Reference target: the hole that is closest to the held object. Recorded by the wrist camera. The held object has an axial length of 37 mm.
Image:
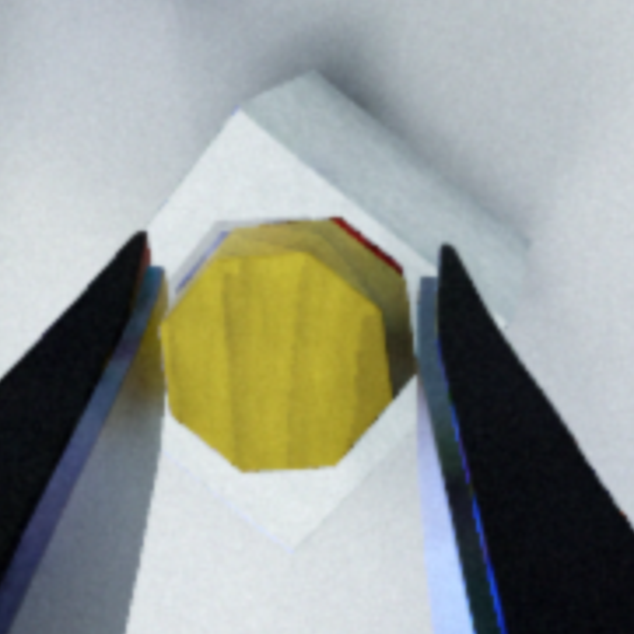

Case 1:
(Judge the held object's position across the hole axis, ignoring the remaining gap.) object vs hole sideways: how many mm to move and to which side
10 mm, left
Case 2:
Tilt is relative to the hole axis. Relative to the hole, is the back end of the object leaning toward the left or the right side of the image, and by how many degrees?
Toward the right side, 9 degrees
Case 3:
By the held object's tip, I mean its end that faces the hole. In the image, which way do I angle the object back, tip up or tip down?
Tip up
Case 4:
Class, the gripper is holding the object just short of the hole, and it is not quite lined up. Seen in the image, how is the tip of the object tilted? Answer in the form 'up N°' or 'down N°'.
down 12°
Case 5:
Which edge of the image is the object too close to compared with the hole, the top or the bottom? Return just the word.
top
